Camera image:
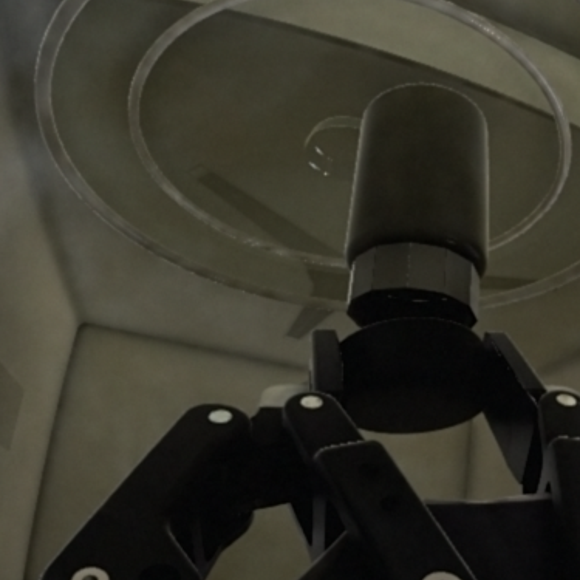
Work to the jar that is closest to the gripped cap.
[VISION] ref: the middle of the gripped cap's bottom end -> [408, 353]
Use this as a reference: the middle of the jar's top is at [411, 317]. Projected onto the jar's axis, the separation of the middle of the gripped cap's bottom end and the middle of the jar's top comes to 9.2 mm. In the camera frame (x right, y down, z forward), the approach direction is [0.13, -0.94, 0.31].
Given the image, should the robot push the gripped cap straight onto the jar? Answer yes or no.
No. Tilt the gripped cap's tail end 9° to the left and 6° further from the camera, pivoting on its leading end. Move the gripped cap 3.9 mm nearer to the camera. Then guide it straight on.
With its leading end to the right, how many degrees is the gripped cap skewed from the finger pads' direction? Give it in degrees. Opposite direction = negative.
0
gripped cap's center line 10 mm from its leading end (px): [411, 385]
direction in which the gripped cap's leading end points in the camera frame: [0.00, -0.90, 0.43]
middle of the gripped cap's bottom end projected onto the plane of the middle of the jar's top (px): [411, 322]
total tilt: 11°
